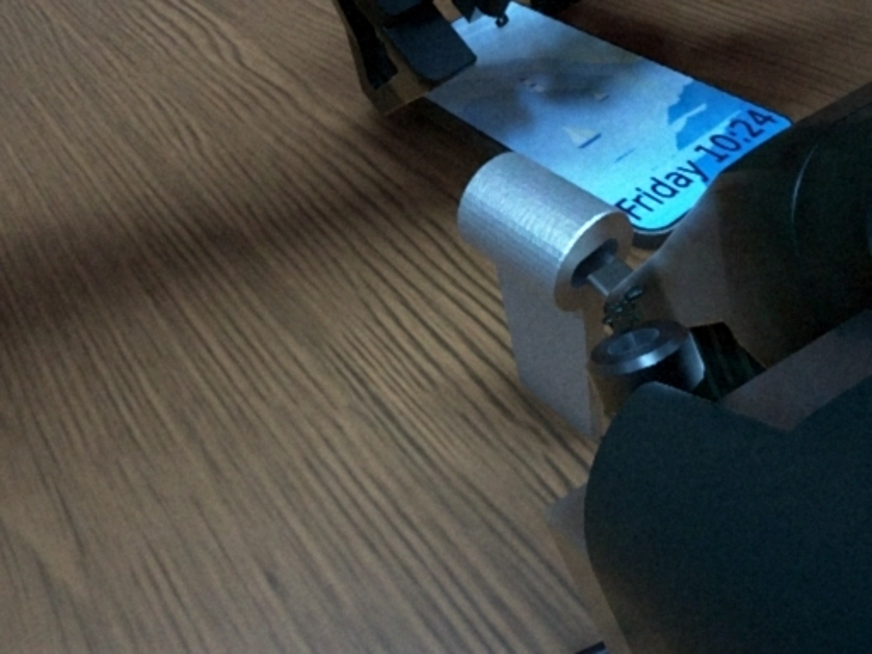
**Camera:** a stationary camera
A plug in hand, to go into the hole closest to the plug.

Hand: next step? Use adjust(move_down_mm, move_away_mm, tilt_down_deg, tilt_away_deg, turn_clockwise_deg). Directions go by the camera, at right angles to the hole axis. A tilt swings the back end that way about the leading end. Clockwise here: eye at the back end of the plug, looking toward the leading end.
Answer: adjust(-0.3, 0.2, -8, 7, 0)

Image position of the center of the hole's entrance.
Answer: [594, 263]

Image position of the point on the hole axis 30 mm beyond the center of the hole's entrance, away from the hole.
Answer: [729, 349]

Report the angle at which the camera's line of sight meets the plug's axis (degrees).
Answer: 56

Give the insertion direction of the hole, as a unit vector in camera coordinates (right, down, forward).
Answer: [-0.62, -0.53, 0.58]

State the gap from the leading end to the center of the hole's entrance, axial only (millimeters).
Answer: 3

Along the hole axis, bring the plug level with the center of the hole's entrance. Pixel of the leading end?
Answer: [593, 264]
